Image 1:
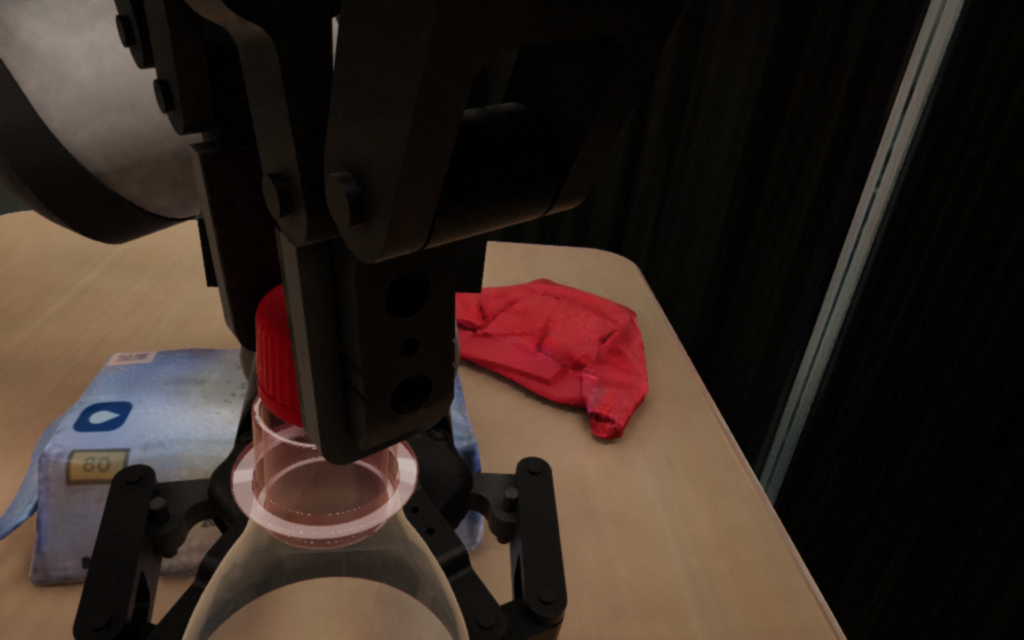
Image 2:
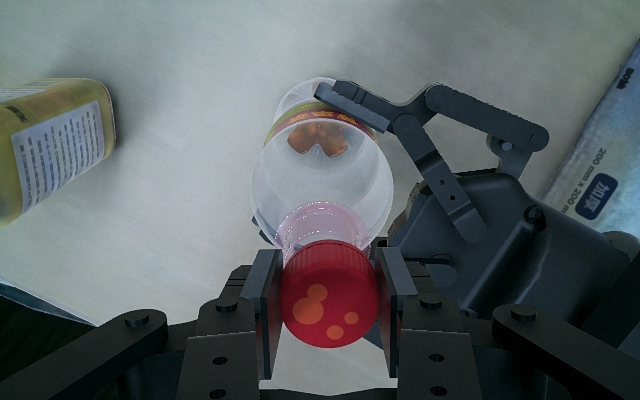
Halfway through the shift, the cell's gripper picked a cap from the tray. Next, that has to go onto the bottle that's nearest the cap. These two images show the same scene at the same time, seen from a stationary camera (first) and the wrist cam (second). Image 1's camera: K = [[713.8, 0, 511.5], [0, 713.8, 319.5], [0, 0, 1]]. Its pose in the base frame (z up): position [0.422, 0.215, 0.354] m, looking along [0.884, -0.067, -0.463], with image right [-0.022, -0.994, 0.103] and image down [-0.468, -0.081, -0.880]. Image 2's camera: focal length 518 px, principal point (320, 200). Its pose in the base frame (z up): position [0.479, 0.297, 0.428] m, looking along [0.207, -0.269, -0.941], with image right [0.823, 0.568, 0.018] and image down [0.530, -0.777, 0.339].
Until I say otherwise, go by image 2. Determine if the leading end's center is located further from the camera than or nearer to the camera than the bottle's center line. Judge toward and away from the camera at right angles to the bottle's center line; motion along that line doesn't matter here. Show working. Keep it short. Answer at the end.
Image 2: leading end at (328, 281), bottle at (322, 266)
Image 1: leading end at (345, 382), bottle at (327, 403)
Let g be the gap along the axis, d the offset away from image 2's camera, and s the offset to the right in image 2
s ≈ 1.7 mm
In image 2 it looks 4.7 mm out along the axis: 0.46 g + 0.89 d - 0.01 s = 4.7
In image 1 it looks 3.5 mm out along the axis: 0.82 g + 0.25 d + 0.51 s = 3.5
Solving: g = 1.9 mm, d = 4.3 mm
Answer: further
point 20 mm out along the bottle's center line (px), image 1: (325, 300)
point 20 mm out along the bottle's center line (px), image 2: (324, 299)
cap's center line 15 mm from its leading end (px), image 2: (329, 307)
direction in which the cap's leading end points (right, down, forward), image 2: [0.00, -0.34, 0.94]
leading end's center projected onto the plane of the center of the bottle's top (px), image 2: (328, 278)
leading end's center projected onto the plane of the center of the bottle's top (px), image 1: (346, 391)
